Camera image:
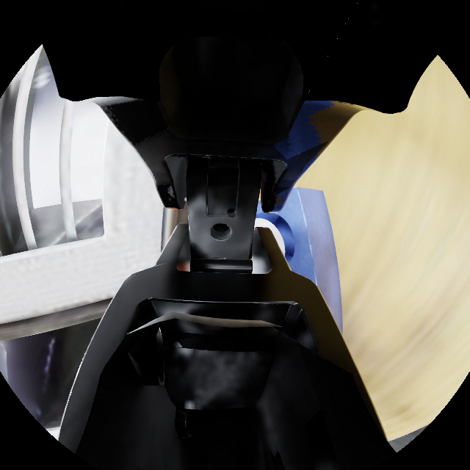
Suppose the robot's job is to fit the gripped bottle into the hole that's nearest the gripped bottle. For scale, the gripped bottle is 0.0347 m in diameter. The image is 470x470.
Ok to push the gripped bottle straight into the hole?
Not yet. Swing the gripped bottle's tail end 4° nearer to the camera, pivoting on its leading end. Shift the gripped bottle 1.8 mm toward the top of the picture and 1.8 mm further from the camera. Then guide it straight in.
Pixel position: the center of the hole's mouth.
(268, 242)
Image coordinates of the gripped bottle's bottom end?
(261, 247)
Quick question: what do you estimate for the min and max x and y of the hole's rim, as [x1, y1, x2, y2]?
[245, 211, 294, 271]
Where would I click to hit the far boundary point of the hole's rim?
(247, 249)
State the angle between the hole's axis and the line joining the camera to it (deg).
38
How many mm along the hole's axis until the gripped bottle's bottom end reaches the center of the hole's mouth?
9.8 mm
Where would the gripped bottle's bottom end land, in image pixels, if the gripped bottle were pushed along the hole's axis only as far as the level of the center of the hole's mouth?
(271, 244)
